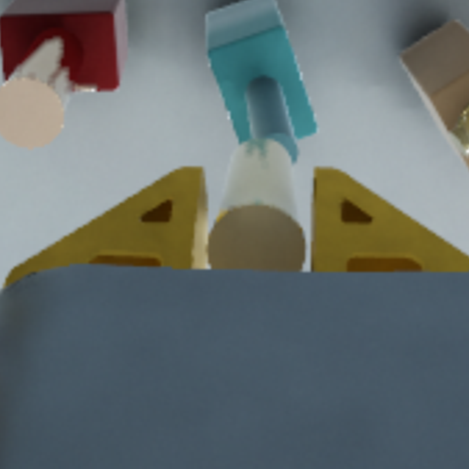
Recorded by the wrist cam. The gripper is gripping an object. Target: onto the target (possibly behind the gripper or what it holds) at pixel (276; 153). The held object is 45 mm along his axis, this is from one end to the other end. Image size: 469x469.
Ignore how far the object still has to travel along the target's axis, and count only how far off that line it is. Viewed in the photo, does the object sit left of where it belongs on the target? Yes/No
Yes
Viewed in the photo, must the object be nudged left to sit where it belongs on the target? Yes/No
No
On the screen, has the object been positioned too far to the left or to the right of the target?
It has been positioned too far to the left.
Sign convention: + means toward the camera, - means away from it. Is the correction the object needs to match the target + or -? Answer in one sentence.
The correction is -.
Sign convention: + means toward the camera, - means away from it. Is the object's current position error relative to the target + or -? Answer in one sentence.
The error is +.
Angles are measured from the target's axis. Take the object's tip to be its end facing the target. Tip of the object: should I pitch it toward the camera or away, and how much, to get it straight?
Toward, 9°
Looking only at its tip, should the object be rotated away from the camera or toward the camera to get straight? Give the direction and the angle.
Toward the camera, 9°
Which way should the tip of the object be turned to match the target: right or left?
Left
